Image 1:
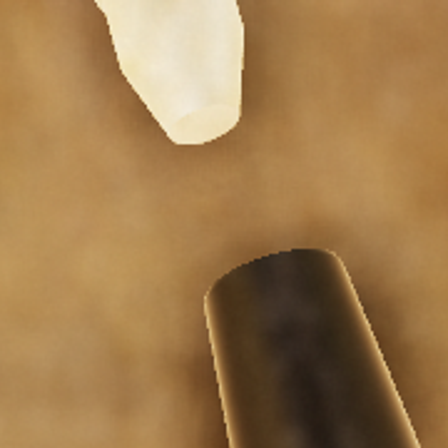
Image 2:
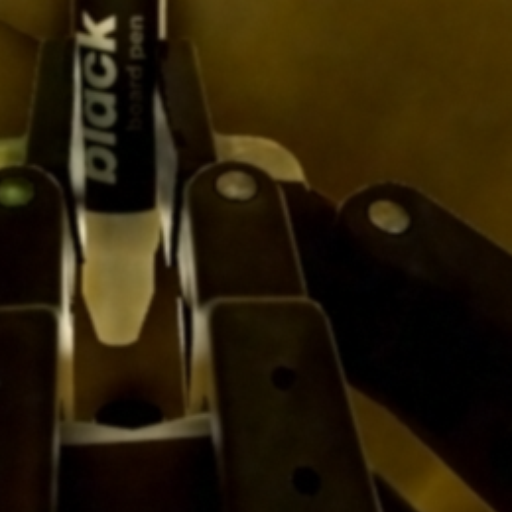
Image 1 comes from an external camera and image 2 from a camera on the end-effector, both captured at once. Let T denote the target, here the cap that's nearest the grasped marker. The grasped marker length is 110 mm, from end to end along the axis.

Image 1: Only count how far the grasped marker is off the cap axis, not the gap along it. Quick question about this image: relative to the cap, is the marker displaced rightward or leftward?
It's displaced leftward.
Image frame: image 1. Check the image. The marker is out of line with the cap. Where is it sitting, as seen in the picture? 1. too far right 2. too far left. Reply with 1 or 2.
2
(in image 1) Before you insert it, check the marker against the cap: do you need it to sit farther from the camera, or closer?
Farther
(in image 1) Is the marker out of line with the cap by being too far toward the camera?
Yes
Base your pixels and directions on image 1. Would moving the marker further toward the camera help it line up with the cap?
No
